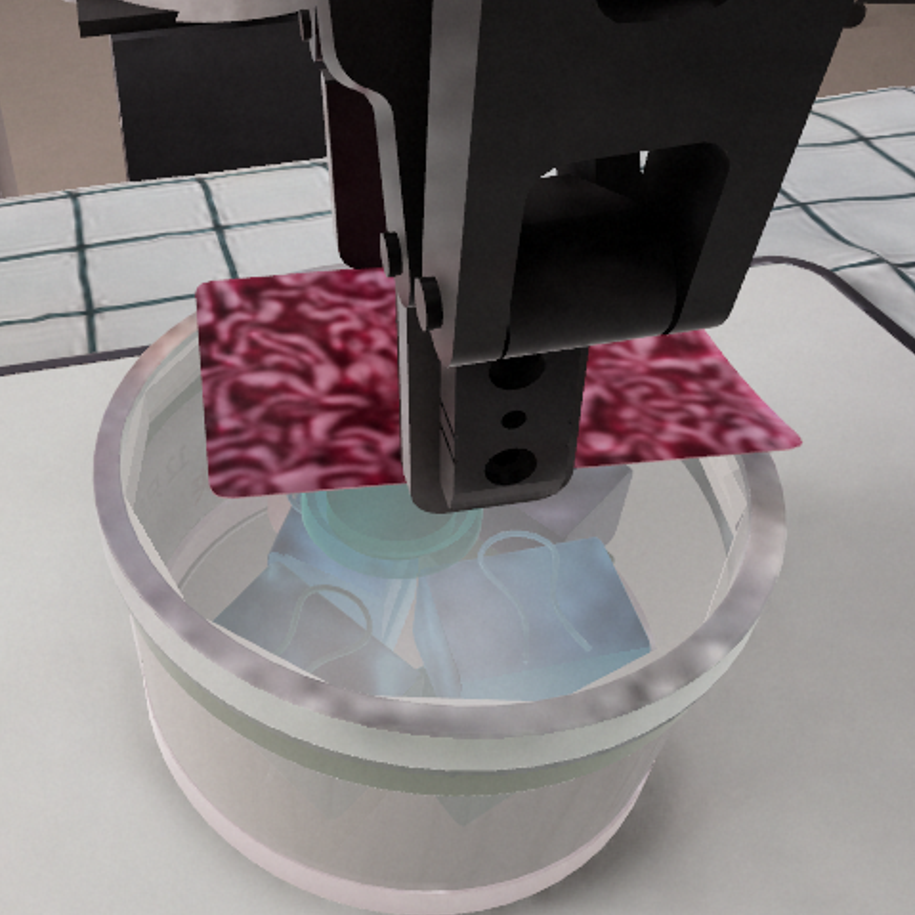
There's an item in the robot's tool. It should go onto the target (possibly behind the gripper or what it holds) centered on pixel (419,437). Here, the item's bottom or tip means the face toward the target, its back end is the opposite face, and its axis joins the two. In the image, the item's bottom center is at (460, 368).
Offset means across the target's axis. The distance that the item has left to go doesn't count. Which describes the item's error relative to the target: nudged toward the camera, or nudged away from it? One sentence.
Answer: It's nudged away from the camera.

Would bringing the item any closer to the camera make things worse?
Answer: No

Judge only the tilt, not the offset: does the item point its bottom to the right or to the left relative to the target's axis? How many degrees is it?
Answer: left, 1 deg

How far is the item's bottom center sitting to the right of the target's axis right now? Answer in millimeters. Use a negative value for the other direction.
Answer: 5

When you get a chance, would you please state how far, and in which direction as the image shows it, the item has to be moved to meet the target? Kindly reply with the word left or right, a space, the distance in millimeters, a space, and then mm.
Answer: left 5 mm
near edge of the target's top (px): (379, 733)
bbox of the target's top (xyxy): [90, 260, 785, 732]
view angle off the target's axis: 47 deg

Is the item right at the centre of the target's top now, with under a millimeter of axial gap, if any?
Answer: yes
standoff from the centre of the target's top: 1 mm
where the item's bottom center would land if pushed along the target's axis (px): (460, 372)
